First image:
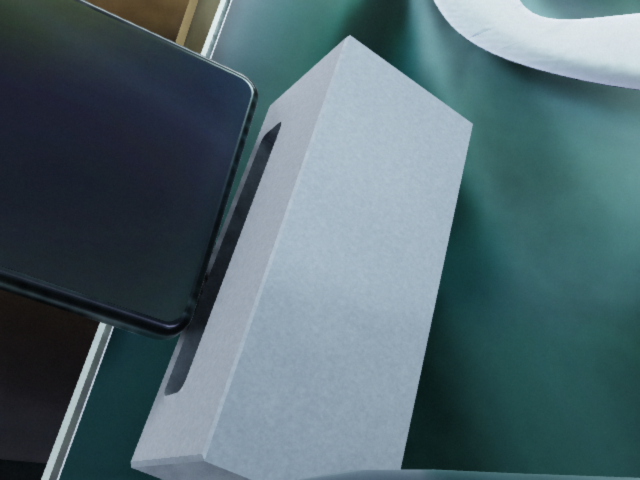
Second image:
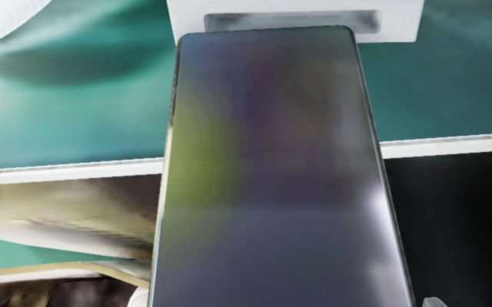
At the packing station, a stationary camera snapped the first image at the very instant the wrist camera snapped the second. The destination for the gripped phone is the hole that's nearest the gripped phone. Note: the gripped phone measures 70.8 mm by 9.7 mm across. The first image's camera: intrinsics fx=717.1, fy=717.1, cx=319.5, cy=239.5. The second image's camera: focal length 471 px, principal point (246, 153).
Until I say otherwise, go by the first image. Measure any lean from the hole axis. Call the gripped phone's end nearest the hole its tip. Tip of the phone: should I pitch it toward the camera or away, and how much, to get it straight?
Away, 5°
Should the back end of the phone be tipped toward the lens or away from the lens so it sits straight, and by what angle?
Toward the lens, 5°
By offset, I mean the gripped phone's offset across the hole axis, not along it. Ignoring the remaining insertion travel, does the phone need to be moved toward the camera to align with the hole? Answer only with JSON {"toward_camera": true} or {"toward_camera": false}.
{"toward_camera": true}
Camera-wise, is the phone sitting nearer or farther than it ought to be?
farther
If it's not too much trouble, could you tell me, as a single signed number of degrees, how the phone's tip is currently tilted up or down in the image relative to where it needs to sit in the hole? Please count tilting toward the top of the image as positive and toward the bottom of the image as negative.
+7°
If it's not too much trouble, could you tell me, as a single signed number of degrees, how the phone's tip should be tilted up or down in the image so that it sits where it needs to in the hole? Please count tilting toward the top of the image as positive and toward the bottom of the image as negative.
-7°
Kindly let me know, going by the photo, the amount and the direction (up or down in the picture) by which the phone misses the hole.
Up, 8.0 mm
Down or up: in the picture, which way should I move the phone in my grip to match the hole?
down
